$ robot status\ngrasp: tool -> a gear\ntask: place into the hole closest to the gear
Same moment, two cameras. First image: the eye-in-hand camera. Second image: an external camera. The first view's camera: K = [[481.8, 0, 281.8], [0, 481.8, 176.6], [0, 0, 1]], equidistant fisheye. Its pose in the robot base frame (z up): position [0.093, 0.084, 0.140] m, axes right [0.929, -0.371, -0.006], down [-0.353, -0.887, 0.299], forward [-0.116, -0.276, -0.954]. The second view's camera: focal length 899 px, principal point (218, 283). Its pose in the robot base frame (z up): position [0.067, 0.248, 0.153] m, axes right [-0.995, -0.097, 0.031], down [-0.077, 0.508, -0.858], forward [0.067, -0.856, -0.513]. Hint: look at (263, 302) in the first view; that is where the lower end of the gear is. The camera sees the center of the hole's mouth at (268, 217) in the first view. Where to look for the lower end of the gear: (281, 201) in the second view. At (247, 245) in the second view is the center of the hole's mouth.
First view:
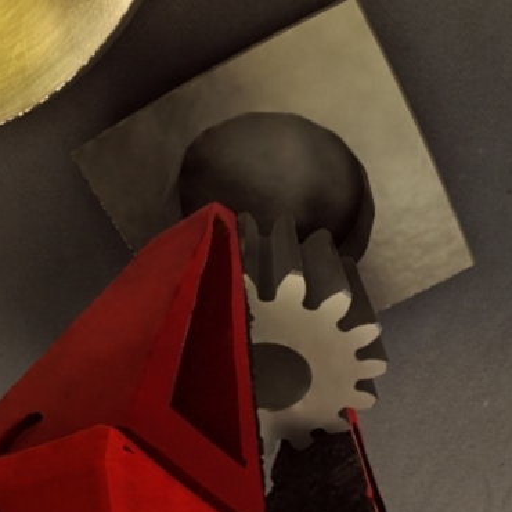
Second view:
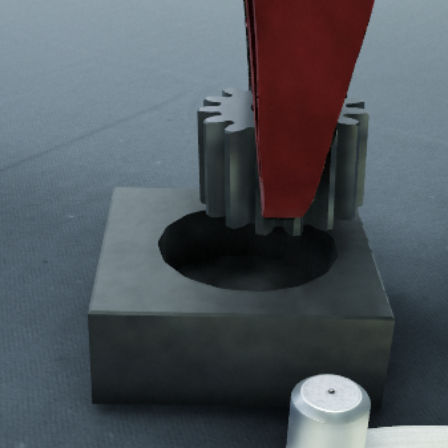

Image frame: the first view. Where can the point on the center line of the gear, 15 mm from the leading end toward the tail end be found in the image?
(264, 343)
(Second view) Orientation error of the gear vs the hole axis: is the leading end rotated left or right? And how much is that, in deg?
3 degrees right
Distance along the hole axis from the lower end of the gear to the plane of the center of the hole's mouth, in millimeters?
5 mm
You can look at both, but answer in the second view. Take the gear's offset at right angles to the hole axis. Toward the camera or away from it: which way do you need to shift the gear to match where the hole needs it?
Toward
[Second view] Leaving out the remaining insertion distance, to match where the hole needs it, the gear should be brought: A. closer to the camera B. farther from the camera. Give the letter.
A
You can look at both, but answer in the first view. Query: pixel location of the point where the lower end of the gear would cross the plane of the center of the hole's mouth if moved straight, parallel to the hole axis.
(264, 289)
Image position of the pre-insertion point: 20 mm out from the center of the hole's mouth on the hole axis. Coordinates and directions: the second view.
(251, 171)
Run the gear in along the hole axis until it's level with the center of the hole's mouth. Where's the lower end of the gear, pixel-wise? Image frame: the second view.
(279, 219)
